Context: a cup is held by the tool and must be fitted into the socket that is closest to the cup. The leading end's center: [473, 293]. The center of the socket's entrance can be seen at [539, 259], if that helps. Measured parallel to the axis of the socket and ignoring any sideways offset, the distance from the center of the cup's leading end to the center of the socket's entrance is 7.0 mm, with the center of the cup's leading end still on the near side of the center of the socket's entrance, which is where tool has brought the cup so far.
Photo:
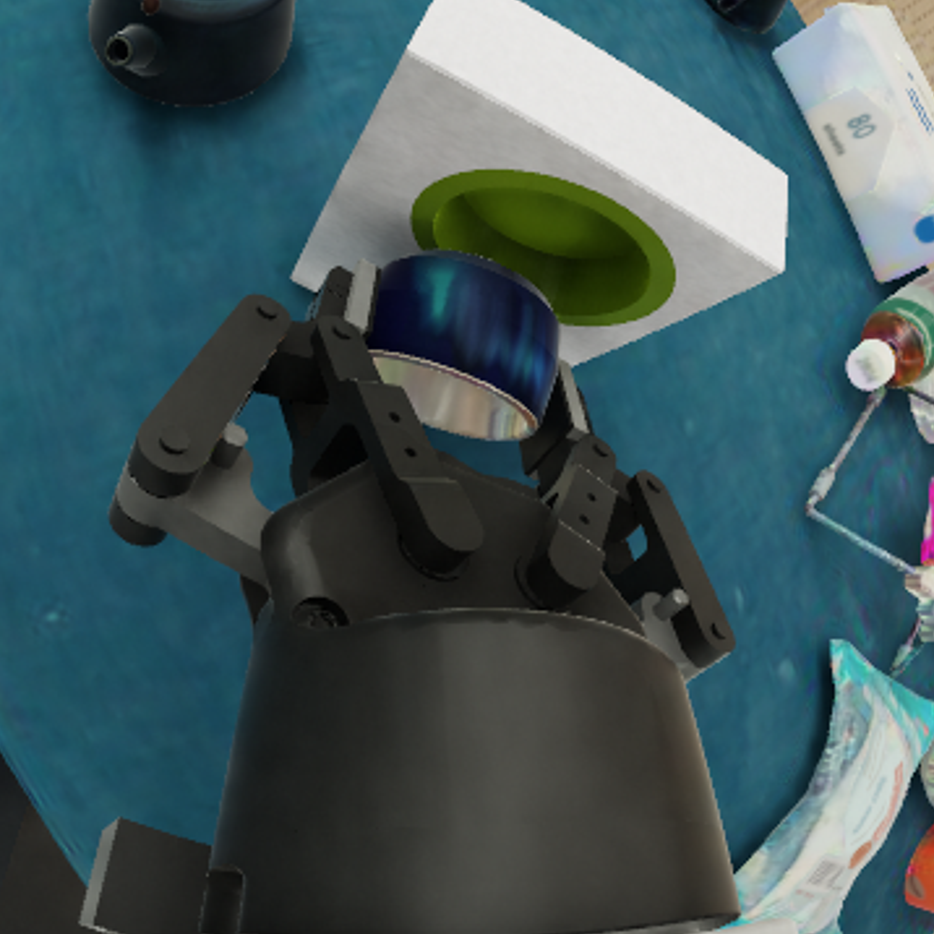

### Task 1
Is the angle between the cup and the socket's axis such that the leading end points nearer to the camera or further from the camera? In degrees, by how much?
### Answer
0 degrees
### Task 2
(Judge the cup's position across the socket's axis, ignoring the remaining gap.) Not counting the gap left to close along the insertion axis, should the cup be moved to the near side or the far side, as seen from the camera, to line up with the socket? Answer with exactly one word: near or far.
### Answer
near
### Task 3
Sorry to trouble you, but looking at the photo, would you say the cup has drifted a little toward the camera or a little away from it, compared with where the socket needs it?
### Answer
away
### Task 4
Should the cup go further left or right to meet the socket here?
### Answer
right
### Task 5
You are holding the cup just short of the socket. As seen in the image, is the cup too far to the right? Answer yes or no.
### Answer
No
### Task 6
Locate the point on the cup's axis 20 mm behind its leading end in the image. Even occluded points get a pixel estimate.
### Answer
[453, 350]
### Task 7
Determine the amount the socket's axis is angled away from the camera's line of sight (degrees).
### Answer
60 degrees
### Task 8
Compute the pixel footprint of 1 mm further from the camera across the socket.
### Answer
1.8
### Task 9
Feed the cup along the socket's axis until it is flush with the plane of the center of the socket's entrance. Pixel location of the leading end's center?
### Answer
[480, 274]
